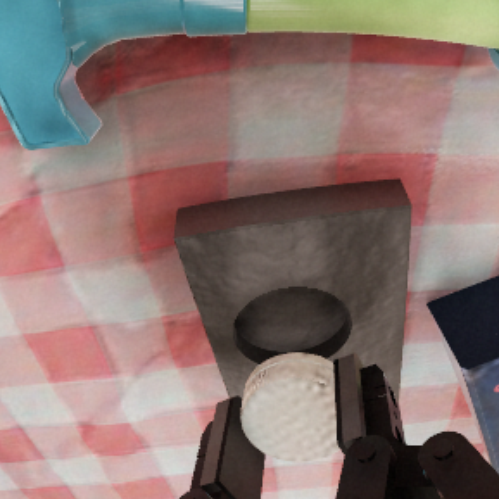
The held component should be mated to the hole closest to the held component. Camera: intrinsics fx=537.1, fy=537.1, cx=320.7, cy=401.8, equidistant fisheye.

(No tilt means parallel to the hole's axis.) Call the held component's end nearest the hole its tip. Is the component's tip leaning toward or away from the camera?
It's leaning away from the camera.

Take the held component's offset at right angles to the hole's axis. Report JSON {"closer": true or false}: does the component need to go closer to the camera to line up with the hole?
{"closer": true}

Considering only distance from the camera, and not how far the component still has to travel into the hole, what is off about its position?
It is too far from the camera

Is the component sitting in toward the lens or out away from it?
out

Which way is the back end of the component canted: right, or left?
It's canted left.

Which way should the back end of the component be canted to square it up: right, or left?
It should be canted right.

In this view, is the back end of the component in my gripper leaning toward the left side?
Yes
